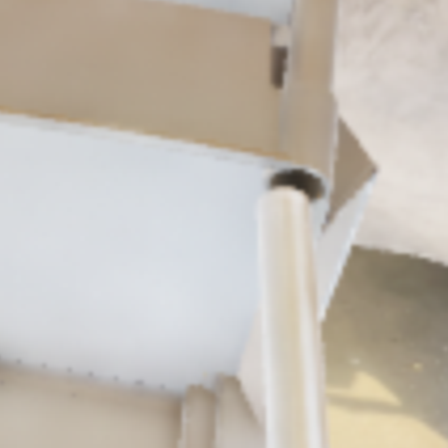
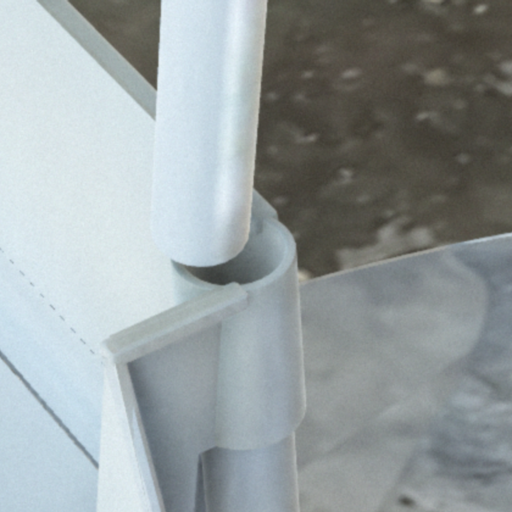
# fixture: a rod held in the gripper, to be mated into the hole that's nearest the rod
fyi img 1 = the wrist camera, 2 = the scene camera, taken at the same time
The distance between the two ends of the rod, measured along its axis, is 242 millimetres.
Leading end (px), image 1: (283, 204)
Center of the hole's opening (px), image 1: (297, 187)
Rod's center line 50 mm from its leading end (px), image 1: (293, 363)
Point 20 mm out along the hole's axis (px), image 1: (289, 246)
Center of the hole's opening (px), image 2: (232, 250)
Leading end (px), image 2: (199, 231)
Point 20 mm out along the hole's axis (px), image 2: (224, 144)
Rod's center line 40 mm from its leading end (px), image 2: (212, 31)
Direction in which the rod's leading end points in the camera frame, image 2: [-0.01, 0.66, 0.75]
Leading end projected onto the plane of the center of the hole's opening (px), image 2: (201, 249)
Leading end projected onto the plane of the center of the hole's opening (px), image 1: (284, 194)
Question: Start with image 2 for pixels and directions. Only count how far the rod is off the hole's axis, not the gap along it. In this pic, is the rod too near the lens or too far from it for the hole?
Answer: Too far
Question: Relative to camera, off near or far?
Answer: Far
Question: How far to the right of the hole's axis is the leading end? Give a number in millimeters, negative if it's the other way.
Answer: -4.6
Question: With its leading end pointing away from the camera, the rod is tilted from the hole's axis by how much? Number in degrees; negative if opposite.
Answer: 6
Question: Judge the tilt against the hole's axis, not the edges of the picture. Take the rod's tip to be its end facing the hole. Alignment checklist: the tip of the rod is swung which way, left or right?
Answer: left
